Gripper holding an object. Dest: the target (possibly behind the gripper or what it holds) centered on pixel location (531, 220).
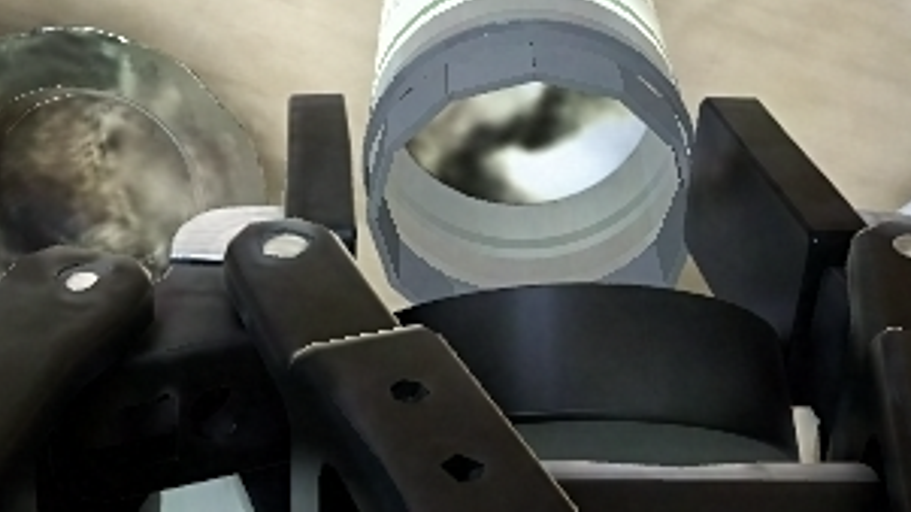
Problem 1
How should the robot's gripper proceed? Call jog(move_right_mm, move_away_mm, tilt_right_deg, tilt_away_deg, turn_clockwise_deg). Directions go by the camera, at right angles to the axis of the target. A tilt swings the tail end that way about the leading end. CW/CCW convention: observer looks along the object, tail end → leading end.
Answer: jog(-0.2, 0.1, 1, -32, 0)
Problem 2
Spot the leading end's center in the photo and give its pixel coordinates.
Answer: (549, 363)
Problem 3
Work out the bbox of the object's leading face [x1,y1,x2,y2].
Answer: [330, 281, 779, 425]
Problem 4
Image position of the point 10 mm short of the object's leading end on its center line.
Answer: (558, 451)
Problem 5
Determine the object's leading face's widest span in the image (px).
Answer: 449
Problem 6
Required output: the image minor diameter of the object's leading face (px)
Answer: 143
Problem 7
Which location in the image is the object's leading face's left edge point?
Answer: (332, 377)
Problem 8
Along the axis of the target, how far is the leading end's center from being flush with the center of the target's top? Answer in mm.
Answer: 29.6 mm
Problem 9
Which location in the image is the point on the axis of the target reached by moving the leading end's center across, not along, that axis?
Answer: (547, 364)
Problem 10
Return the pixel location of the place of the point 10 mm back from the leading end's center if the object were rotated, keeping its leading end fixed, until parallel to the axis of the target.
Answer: (556, 424)
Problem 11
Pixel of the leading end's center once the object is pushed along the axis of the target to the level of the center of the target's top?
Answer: (533, 220)
